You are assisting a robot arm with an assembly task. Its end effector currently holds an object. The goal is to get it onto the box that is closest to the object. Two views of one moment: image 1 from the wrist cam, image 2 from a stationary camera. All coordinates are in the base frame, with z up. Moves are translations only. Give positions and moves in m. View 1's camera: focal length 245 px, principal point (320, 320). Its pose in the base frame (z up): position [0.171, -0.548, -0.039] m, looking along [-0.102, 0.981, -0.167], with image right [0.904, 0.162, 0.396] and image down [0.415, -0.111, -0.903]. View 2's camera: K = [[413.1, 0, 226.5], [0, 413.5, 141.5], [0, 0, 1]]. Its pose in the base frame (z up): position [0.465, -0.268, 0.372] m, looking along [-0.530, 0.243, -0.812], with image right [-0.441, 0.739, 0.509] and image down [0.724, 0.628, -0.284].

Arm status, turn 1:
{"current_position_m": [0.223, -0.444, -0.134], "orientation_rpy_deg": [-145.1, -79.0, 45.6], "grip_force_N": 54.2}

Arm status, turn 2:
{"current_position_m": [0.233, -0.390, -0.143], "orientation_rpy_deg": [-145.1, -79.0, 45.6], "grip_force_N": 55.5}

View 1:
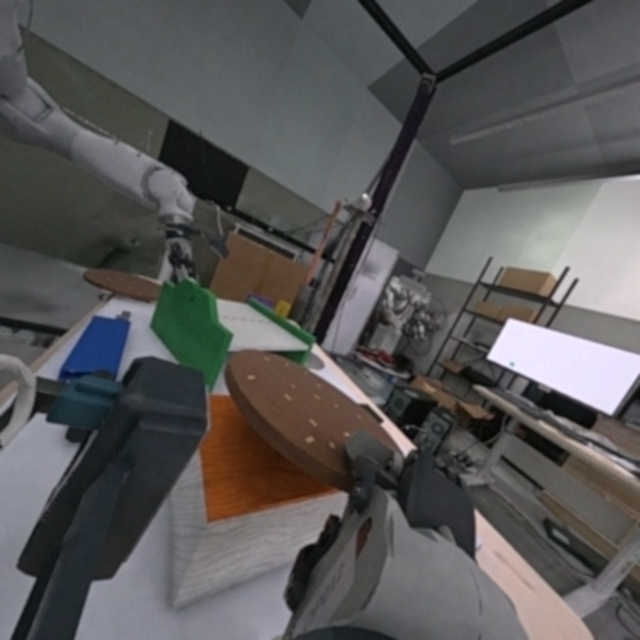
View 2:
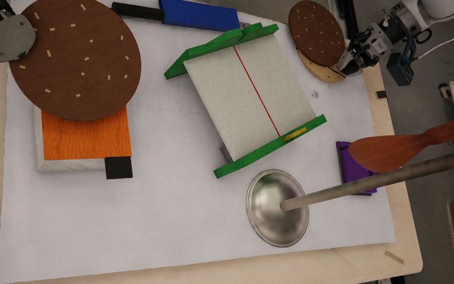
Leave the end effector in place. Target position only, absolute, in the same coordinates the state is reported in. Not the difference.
[0.233, -0.390, -0.143]
